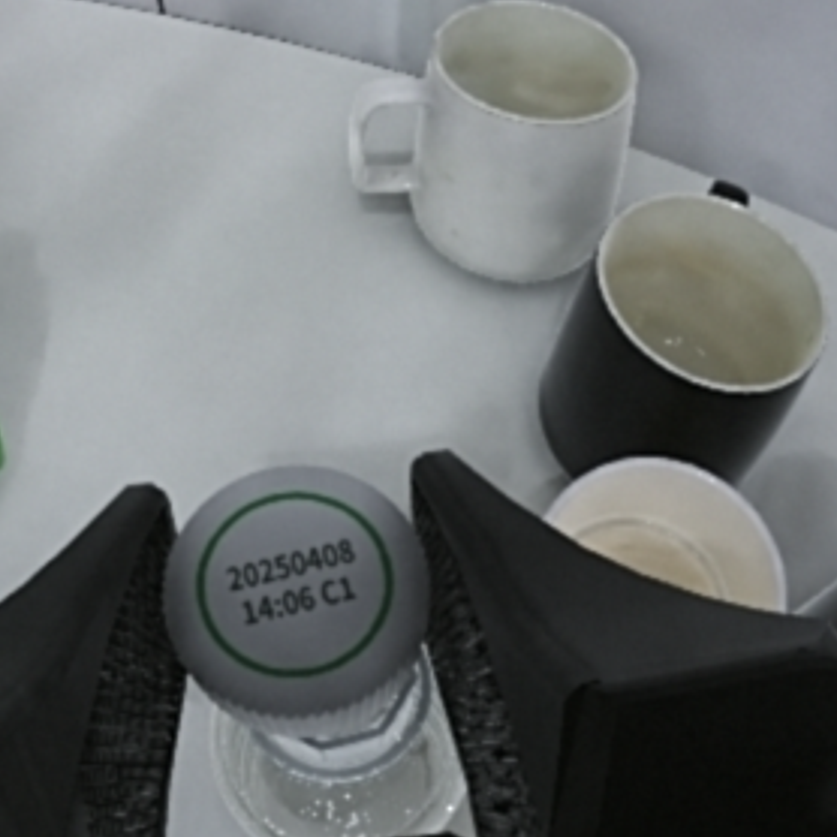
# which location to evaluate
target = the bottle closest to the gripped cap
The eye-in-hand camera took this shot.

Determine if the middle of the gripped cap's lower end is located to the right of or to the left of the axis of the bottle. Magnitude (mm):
Left, 3 mm
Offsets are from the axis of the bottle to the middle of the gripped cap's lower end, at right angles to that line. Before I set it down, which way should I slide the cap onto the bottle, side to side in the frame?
Right
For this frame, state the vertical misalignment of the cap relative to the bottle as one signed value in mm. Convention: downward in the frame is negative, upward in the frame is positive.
+1 mm
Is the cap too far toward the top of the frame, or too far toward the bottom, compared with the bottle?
Too far toward the top
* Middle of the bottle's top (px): (332, 666)
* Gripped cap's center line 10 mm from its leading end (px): (296, 593)
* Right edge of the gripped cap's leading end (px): (425, 614)
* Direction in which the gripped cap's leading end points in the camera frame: [0.07, 0.46, 0.89]
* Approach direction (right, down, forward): [0.07, 0.46, 0.89]
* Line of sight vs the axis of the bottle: 14 deg
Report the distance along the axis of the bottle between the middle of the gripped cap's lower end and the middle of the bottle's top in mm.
Can't tell exactly when looking along the axis: probably 19 to 34 mm. A side view would help.
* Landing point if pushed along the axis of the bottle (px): (311, 659)
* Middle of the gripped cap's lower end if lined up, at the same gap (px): (327, 626)
